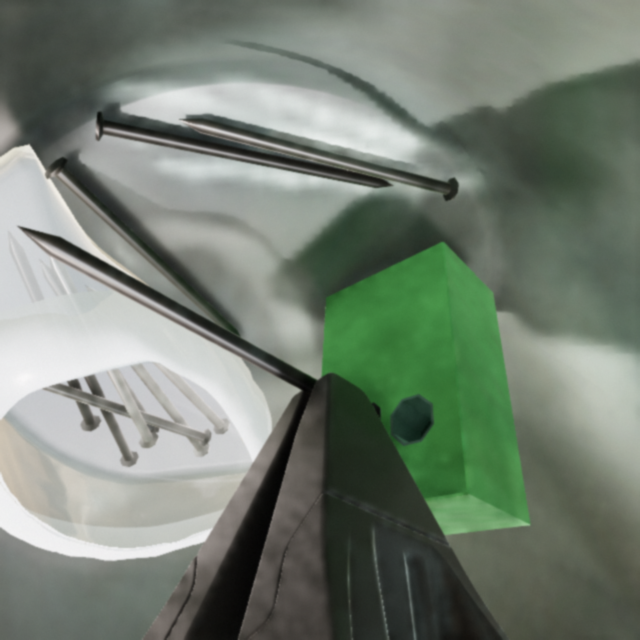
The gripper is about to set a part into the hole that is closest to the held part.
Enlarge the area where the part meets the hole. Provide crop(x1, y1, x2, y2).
crop(290, 280, 530, 520)
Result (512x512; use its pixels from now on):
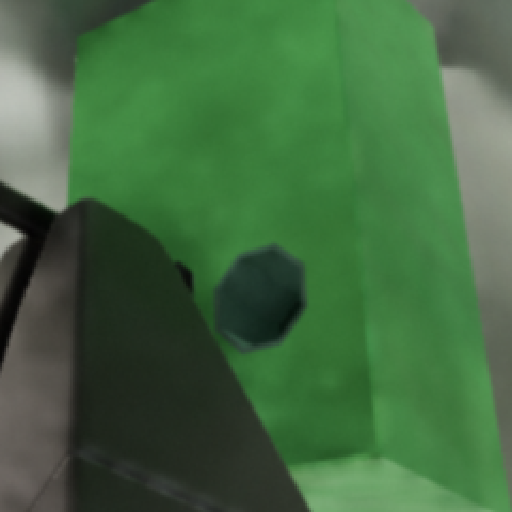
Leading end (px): x=174, y=295
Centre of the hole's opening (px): x=258, y=297
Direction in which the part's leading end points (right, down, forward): [0.72, 0.46, 0.52]
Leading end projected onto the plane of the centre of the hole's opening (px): x=248, y=336
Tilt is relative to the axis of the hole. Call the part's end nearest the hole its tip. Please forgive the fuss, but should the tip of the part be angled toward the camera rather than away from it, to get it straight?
No
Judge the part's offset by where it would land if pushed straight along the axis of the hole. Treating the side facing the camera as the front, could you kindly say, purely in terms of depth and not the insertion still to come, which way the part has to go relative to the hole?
Toward the back
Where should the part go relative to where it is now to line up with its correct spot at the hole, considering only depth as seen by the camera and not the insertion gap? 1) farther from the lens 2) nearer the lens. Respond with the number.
1
